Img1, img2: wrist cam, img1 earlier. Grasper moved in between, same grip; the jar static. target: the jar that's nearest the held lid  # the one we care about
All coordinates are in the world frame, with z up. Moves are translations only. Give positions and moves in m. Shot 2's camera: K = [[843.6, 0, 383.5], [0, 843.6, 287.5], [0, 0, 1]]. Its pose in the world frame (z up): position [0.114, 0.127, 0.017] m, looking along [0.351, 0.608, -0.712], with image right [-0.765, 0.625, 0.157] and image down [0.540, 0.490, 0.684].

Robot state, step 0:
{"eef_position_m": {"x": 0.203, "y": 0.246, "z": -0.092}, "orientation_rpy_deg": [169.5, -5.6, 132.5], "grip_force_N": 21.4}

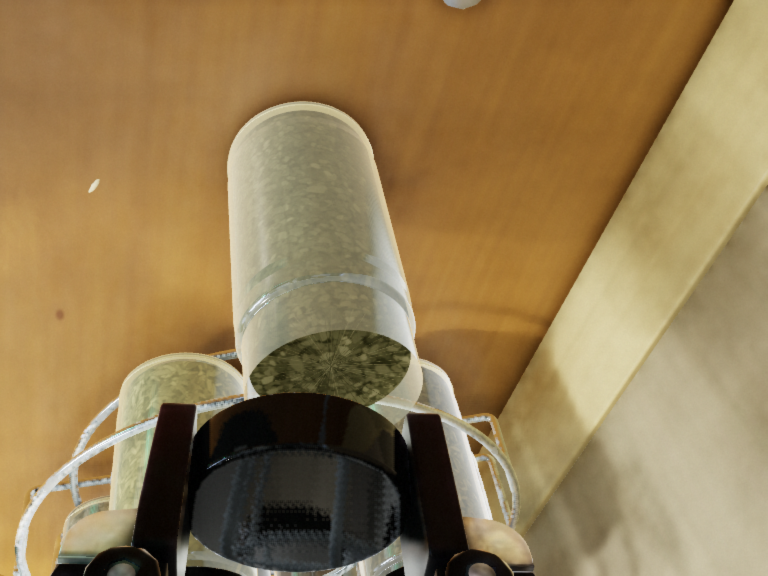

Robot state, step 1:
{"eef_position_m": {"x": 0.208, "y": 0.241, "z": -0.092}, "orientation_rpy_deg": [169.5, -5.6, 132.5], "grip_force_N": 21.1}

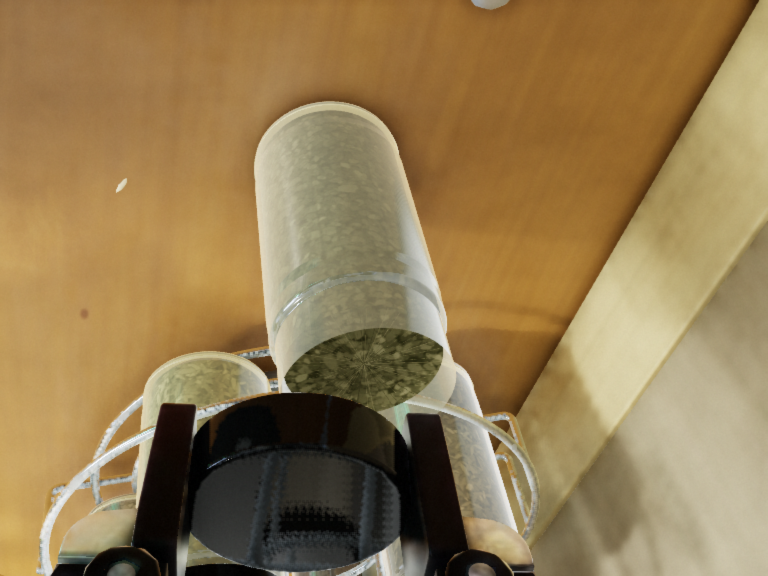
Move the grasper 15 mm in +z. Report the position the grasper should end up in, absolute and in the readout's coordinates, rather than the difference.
{"x": 0.208, "y": 0.241, "z": -0.077}
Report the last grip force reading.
21.1 N
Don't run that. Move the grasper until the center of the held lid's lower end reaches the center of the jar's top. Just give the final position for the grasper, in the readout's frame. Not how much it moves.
{"x": 0.194, "y": 0.251, "z": -0.115}
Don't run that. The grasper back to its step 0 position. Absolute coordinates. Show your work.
Now at {"x": 0.208, "y": 0.241, "z": -0.092}
Move by {"x": -0.005, "y": 0.005, "z": 0.000}
x: 0.208 - 0.005 = 0.203
y: 0.241 + 0.005 = 0.246
z: -0.092 + 0.000 = -0.092
Answer: {"x": 0.203, "y": 0.246, "z": -0.092}
